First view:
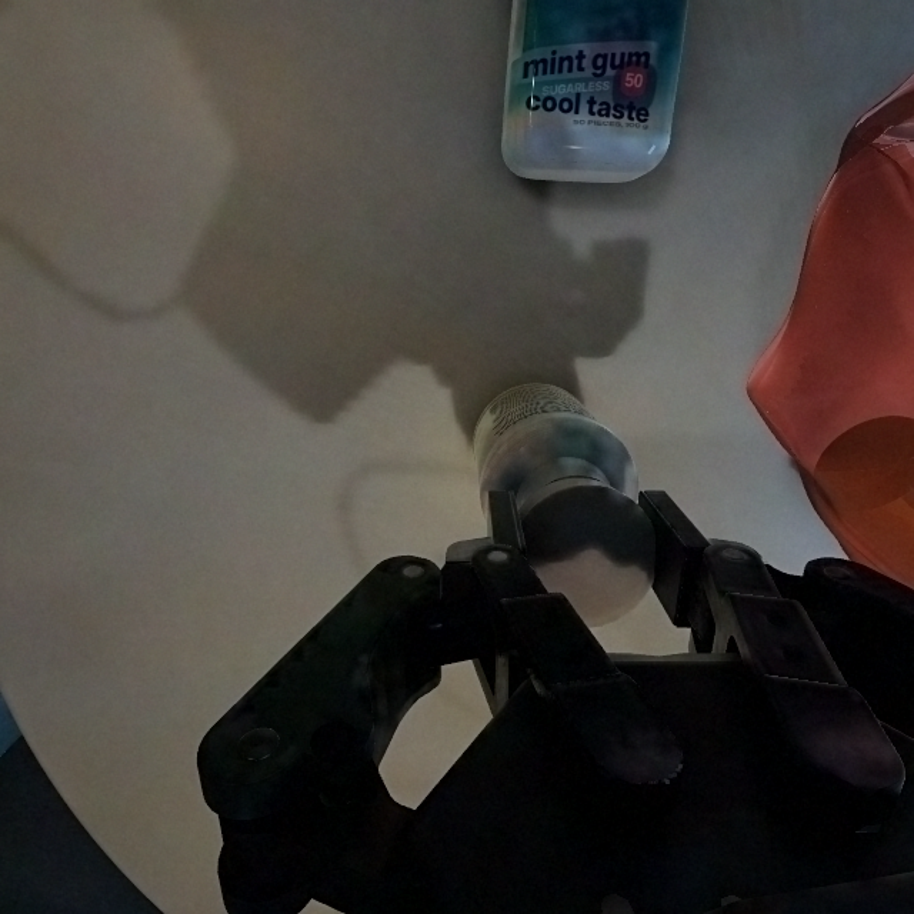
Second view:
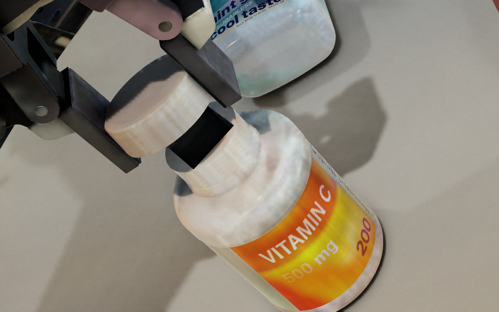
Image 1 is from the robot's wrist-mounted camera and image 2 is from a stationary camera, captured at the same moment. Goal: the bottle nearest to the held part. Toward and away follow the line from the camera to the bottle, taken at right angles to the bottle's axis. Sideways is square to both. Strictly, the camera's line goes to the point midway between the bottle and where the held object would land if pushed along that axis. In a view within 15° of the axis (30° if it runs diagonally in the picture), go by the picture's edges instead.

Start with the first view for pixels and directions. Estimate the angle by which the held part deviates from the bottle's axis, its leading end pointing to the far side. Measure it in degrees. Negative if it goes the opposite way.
11

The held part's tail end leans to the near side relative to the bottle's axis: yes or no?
yes

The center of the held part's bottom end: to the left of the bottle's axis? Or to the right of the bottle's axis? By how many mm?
2.4 mm left
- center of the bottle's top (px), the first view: [573, 521]
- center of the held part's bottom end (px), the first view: [576, 545]
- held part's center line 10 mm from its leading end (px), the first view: [583, 555]
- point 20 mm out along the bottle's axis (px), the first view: [588, 551]
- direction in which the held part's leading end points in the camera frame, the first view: [0.01, -0.11, 0.99]
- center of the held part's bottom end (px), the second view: [169, 115]
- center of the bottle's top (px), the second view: [200, 136]
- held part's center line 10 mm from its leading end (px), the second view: [151, 95]
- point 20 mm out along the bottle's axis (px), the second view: [166, 103]
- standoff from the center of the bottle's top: 15.3 mm
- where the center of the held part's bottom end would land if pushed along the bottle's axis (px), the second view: [194, 140]
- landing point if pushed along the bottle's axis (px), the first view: [565, 523]
